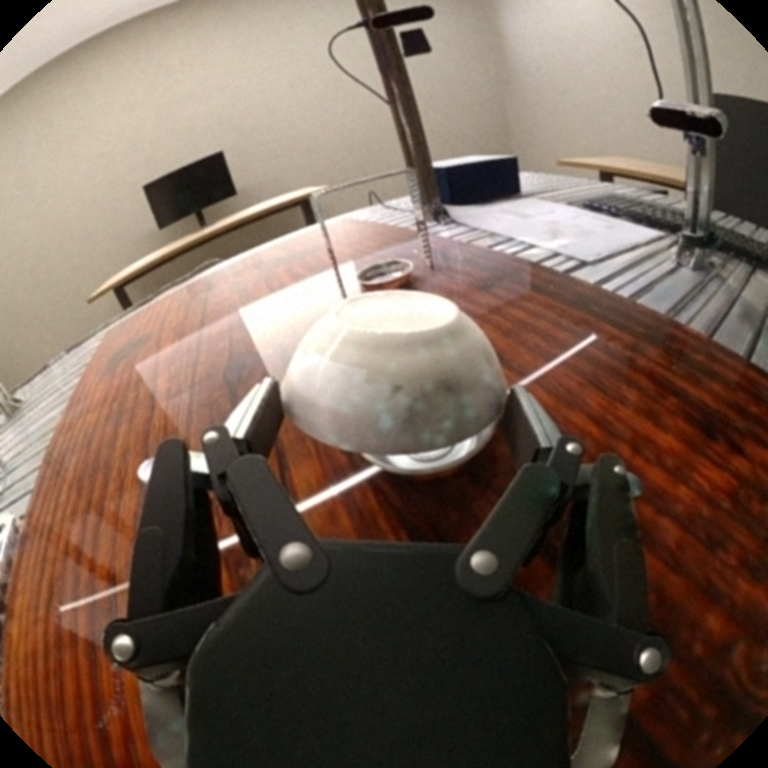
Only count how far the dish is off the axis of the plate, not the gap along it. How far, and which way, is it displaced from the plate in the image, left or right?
9.1 mm left
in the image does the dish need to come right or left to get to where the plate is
right
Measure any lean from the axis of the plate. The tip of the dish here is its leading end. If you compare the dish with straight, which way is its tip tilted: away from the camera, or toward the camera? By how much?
Toward the camera, 7 degrees
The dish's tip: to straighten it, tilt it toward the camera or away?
Away, by 7°.
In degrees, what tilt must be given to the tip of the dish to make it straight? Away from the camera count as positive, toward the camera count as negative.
+7°
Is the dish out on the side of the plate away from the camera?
No
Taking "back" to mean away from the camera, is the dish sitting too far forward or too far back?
too far forward
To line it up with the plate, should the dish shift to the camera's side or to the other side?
the other side
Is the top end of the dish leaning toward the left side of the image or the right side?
Right side
